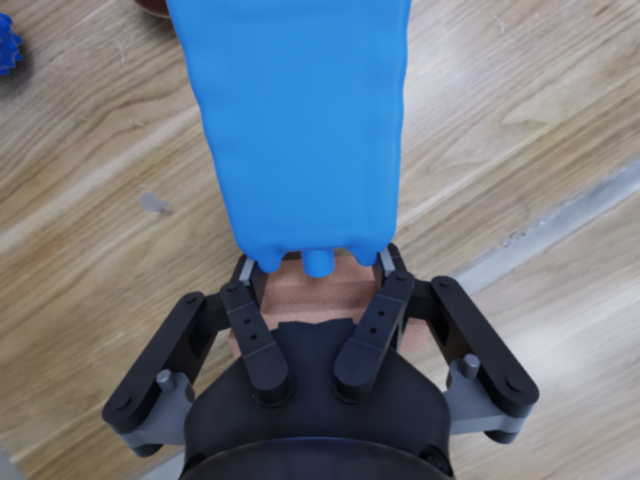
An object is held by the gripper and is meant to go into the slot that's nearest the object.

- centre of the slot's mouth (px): (322, 296)
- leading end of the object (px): (319, 268)
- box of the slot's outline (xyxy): [259, 279, 386, 315]
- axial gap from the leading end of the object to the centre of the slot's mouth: 26 mm
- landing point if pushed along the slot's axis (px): (321, 298)
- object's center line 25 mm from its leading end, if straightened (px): (316, 233)
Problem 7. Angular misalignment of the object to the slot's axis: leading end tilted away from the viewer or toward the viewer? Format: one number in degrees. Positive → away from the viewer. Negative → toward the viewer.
-1
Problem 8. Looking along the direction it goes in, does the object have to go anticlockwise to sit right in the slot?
Yes
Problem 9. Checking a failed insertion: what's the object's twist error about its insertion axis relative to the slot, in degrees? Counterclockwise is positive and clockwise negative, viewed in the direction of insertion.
-2°
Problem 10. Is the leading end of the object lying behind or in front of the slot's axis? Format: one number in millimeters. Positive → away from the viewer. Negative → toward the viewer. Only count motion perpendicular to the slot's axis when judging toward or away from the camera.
-2
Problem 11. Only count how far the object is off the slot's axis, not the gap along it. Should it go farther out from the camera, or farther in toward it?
Farther out from the camera, 2 mm.
